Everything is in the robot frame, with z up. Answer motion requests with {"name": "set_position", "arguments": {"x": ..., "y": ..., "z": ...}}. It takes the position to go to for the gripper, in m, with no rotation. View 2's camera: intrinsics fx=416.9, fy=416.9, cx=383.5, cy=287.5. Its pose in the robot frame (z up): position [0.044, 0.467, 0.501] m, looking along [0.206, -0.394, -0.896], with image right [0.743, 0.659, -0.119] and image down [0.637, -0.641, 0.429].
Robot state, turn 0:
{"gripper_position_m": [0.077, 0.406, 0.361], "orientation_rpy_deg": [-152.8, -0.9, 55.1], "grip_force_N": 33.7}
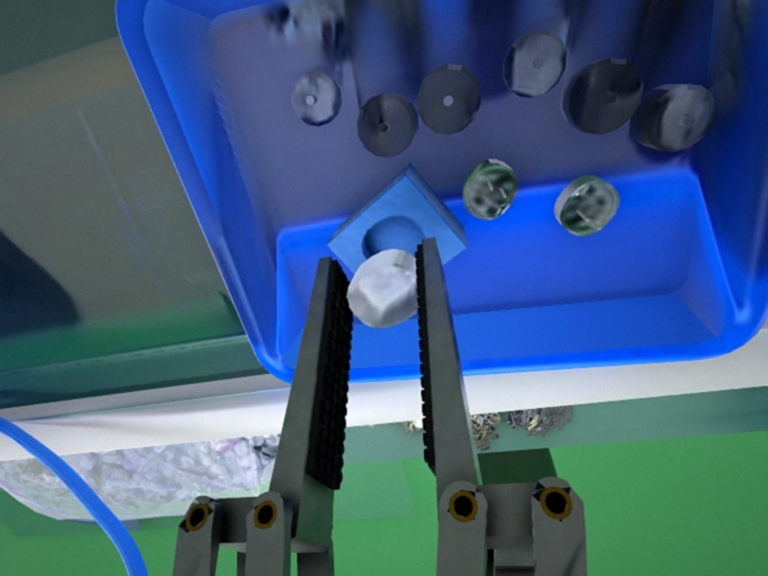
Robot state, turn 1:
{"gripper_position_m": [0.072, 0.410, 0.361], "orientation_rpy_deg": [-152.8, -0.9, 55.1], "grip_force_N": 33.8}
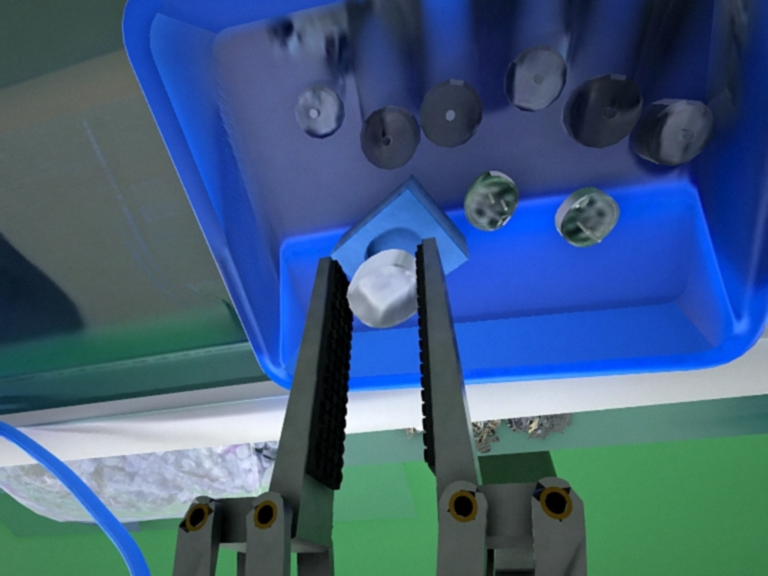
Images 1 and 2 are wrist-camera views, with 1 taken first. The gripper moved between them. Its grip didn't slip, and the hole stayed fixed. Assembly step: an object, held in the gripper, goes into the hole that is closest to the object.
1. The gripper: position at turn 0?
[0.077, 0.406, 0.361]
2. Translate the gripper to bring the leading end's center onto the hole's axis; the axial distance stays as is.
{"name": "set_position", "arguments": {"x": 0.074, "y": 0.406, "z": 0.361}}
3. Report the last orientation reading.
[-152.8, -0.9, 55.1]
